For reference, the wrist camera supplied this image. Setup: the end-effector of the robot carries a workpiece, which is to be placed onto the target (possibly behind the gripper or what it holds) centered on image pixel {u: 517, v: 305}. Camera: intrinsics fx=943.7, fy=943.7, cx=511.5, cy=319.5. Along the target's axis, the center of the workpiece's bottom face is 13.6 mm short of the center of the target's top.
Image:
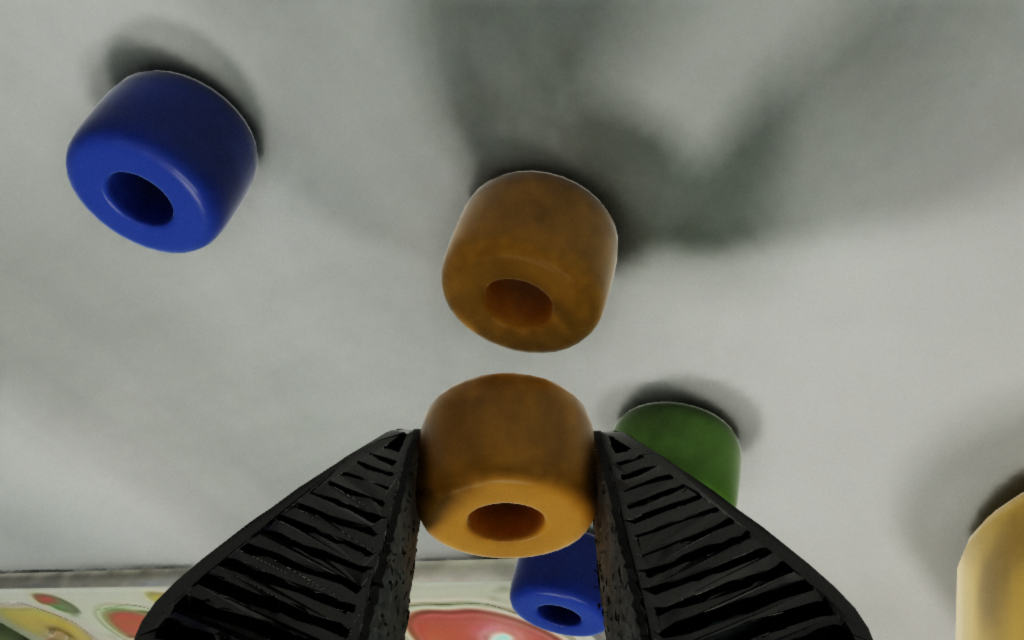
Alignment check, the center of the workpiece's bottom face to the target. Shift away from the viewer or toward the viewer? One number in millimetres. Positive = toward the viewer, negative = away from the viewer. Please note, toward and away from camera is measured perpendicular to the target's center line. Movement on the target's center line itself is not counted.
11.6
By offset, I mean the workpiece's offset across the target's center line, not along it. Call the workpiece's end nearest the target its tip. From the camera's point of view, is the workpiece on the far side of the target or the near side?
The far side
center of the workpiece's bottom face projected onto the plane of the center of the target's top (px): (526, 353)
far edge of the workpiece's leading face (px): (494, 459)
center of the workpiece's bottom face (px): (507, 417)
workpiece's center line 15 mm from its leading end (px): (506, 498)
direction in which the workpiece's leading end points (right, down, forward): [0.01, -0.77, 0.64]
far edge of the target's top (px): (503, 351)
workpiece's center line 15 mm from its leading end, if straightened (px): (483, 496)
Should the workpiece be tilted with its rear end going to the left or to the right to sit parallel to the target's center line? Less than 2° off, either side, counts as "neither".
left
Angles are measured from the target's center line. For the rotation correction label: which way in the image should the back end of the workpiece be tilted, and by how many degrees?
Left, 13°
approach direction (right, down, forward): [0.24, -0.74, 0.62]
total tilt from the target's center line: 13°
